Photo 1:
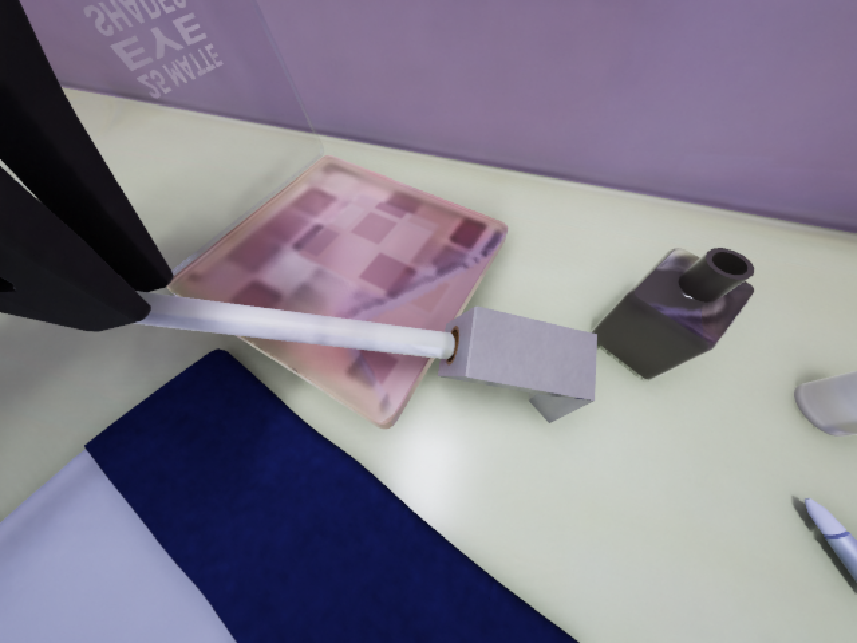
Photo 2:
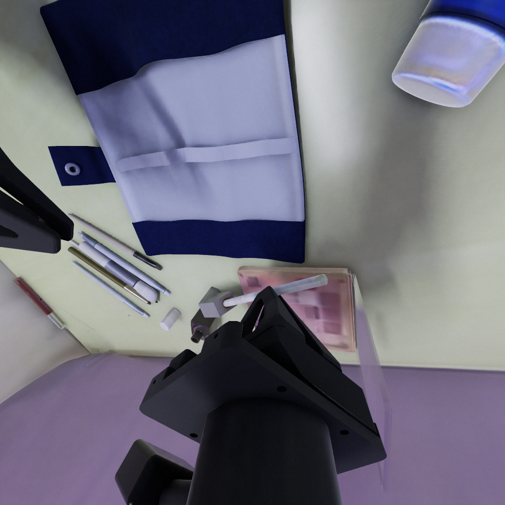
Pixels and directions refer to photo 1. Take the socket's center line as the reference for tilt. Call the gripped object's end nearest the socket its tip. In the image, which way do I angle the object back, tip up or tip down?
Tip down
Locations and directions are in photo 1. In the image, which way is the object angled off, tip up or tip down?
Tip up
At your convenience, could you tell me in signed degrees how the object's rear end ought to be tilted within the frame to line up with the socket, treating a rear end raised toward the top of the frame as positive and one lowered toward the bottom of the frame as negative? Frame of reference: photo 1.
+4°
